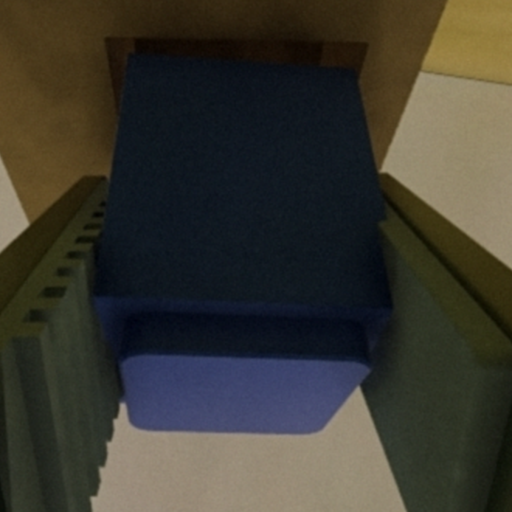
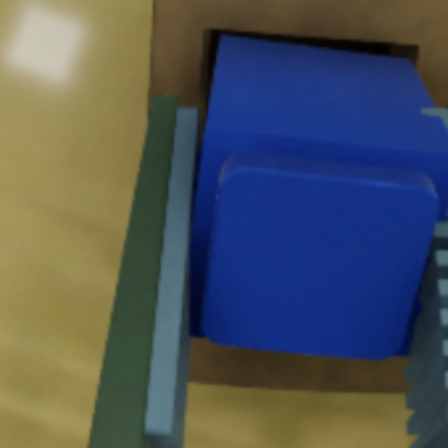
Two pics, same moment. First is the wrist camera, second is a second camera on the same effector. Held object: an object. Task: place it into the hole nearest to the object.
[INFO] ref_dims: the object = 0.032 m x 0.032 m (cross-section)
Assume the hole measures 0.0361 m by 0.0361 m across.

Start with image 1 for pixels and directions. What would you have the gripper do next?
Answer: Roll the object 3 degrees counterclockwise, as seen from its back end. Then push it straight in.
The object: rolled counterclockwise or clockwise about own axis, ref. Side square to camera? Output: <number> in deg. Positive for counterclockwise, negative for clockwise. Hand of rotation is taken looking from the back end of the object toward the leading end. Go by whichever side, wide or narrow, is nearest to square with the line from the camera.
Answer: -7
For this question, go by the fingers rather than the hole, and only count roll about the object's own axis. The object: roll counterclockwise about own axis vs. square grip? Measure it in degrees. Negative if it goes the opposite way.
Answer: -5
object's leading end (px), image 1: [231, 143]
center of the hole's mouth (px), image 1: [231, 137]
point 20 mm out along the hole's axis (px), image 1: [233, 237]
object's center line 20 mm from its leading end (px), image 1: [233, 243]
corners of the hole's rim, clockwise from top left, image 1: [103, 36], [369, 42], [321, 208], [132, 206]
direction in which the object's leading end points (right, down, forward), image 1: [0.00, -0.84, 0.55]
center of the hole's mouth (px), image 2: [301, 136]
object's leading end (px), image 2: [301, 135]
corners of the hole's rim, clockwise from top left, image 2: [203, 27], [419, 45], [390, 232], [191, 219]
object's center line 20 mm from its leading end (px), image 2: [307, 188]
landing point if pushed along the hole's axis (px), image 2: [301, 133]
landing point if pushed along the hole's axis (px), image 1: [231, 140]
